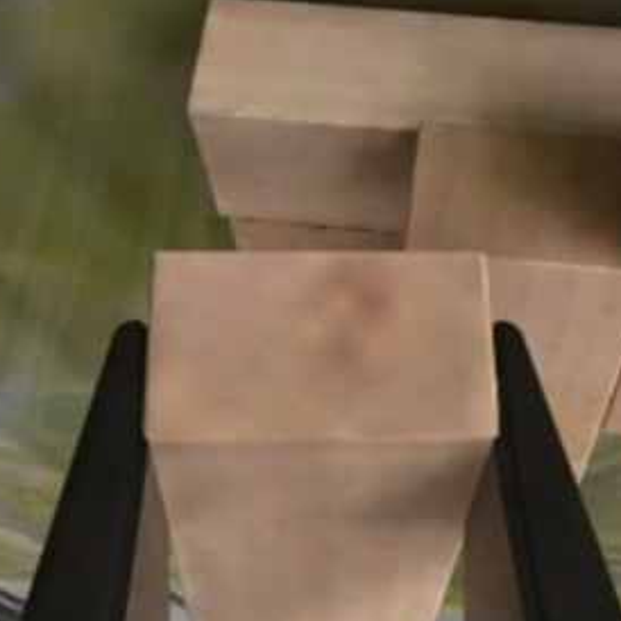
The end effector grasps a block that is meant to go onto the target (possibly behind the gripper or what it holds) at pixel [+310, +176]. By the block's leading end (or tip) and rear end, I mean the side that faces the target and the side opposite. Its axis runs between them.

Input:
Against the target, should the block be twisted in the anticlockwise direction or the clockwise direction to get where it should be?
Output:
anticlockwise

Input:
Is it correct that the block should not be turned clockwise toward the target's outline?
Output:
Yes

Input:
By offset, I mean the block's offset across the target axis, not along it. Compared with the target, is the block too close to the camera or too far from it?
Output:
Too close

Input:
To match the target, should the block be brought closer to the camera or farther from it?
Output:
Farther

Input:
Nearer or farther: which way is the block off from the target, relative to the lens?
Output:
Nearer

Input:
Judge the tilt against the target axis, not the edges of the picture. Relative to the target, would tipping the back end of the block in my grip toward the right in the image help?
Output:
No

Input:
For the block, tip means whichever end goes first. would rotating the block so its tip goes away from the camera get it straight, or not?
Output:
no

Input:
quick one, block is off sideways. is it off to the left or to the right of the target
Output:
to the right

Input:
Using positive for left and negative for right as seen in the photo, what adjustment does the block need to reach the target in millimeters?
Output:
+4.5 mm
